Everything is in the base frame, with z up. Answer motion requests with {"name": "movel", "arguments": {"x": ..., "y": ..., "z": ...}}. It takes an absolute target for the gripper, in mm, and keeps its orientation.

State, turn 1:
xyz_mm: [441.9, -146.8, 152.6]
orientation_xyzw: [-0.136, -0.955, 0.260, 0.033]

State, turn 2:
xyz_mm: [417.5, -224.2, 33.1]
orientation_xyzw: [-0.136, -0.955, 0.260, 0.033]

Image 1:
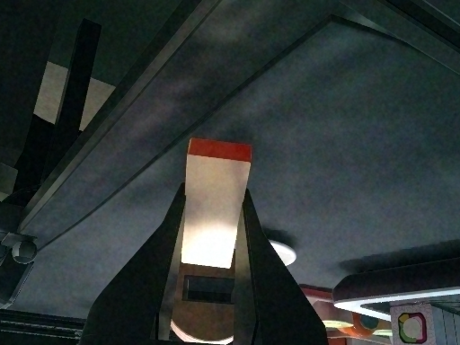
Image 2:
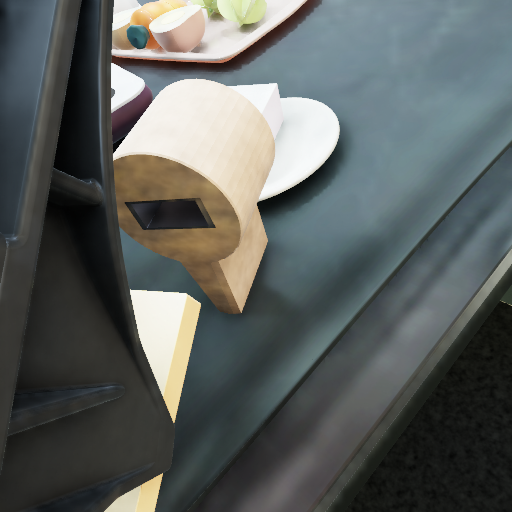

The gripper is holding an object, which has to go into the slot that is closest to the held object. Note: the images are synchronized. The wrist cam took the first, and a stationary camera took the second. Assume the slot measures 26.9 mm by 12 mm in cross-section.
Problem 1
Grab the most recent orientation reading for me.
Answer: [-0.136, -0.955, 0.260, 0.033]
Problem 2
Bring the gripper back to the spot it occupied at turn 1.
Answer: {"name": "movel", "arguments": {"x": 441.9, "y": -146.8, "z": 152.6}}
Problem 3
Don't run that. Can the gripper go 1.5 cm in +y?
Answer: {"name": "movel", "arguments": {"x": 417.5, "y": -209.2, "z": 33.1}}
